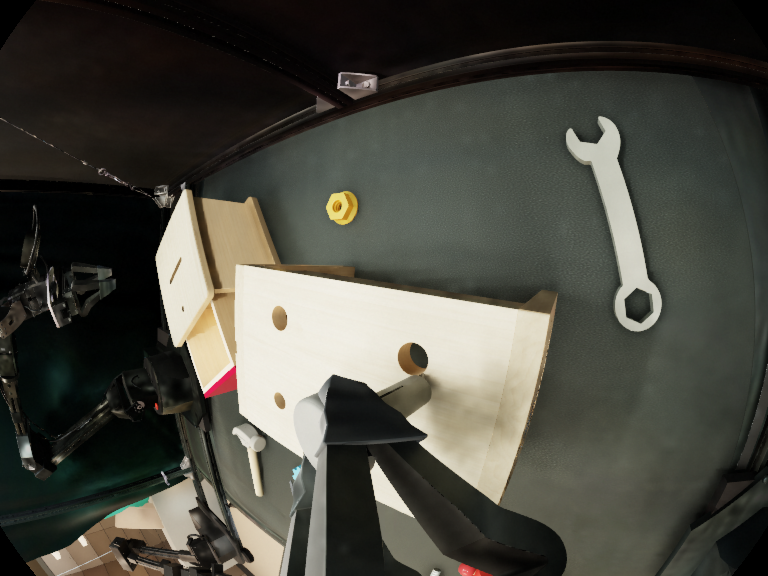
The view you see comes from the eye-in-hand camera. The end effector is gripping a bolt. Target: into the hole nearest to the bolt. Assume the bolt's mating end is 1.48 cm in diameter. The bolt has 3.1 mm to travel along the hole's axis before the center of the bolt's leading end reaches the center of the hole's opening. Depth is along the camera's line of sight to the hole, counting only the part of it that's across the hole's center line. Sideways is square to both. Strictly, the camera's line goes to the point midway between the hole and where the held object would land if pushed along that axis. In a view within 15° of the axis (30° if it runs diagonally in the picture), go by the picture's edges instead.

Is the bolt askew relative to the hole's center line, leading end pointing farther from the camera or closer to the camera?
Closer
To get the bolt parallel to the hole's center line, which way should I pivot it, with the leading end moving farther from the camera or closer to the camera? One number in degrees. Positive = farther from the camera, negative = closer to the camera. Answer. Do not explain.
11.3
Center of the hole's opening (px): x=412, y=359
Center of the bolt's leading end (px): x=418, y=389
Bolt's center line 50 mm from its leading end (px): x=330, y=439
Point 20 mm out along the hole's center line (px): x=389, y=371
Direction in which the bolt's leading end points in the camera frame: [0.68, -0.13, 0.72]
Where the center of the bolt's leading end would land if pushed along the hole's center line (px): x=421, y=387
